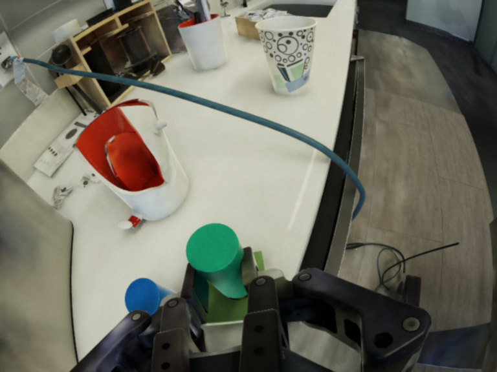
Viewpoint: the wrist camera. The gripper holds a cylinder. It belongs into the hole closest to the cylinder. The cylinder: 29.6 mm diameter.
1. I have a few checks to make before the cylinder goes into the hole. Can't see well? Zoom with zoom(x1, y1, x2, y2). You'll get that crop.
zoom(190, 230, 300, 340)
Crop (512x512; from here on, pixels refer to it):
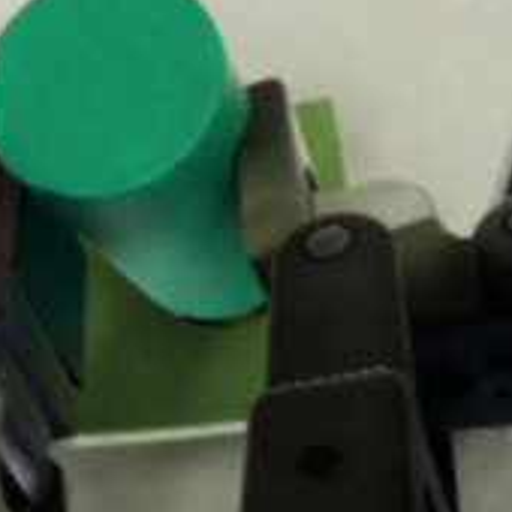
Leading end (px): (214,232)
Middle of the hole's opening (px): (222,239)
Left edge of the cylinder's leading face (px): (126,234)
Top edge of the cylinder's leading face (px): (217,149)
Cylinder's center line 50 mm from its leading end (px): (123,113)
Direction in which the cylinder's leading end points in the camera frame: [0.18, 0.64, 0.75]
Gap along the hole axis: 0.60 cm
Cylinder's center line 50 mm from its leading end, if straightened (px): (126,139)
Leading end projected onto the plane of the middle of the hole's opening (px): (221,240)
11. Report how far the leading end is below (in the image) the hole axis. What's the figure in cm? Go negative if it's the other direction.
0.03
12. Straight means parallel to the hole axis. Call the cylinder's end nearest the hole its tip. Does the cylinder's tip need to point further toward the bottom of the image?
No
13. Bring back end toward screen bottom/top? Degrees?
Toward screen bottom, 4°
